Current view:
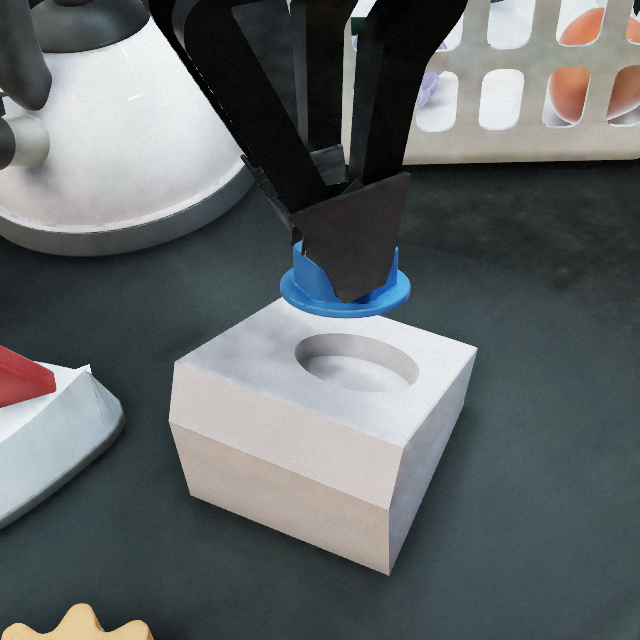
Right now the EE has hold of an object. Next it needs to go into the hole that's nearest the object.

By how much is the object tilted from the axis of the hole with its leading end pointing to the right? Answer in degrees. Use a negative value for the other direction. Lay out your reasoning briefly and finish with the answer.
Leading end at (344,290)
10 mm back along its center line: (345,255)
If it were straight, that would be at (351,254)
The difference has a component of 5.8 px to the left
At about 3.86 px/mm, that's 5.8 / 3.86 = 1.5 mm
Its back end leans asin(1.5 / 10) = 9° that way, so its leading end points to the right
=> 9
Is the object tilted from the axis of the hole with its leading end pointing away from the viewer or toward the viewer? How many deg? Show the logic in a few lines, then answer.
If it were straight, the object would be seen about 69° from end-on
It's seen about 65° from end-on
Its back end leans 69 - 65 = 4° toward the viewer, so its leading end points away from the viewer
=> Away, 4°
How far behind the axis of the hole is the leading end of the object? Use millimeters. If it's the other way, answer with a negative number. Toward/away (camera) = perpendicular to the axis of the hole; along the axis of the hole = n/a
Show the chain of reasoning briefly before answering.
Leading end at (344,290), hole at (357,360)
Gap along the axis ≈ 21.5 mm
Pushed straight in, it lands at (331,362)
Its miss has a component of 6.3 px toward the viewer
Scale that way ≈ 1.55 px/mm
Offset = 6.3 / 1.55 = 4.1 mm
=> -4.1
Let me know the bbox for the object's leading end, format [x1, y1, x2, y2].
[280, 264, 409, 319]
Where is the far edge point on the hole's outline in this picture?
(361,335)
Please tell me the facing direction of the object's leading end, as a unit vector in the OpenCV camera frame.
[0.00, 0.89, 0.46]
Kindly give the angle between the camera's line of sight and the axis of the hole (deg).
65°
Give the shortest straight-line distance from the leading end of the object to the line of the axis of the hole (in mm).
8.0 mm
